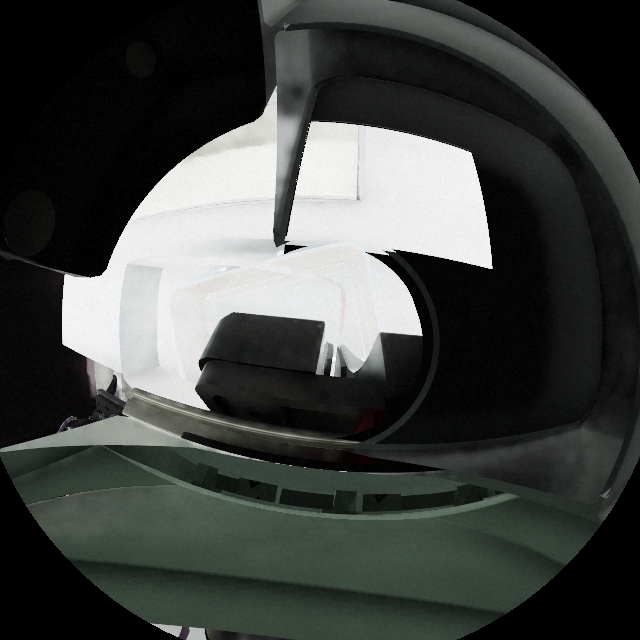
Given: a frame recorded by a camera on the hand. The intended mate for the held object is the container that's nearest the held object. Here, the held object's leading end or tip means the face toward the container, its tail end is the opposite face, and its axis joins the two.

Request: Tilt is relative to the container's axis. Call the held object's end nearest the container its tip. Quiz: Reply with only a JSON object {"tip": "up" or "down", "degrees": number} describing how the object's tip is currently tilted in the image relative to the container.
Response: {"tip": "up", "degrees": 2}

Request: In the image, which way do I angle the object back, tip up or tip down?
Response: Tip down

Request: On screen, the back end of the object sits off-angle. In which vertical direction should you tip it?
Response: Up

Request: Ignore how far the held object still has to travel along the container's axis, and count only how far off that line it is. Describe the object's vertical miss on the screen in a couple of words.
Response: Too far up

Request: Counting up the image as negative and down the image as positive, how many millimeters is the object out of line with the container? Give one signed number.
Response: -7 mm

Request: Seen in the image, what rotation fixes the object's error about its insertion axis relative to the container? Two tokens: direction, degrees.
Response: anticlockwise 19

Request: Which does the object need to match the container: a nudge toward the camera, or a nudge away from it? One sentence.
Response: It needs a nudge toward the camera.

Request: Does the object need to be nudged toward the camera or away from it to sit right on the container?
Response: Toward it
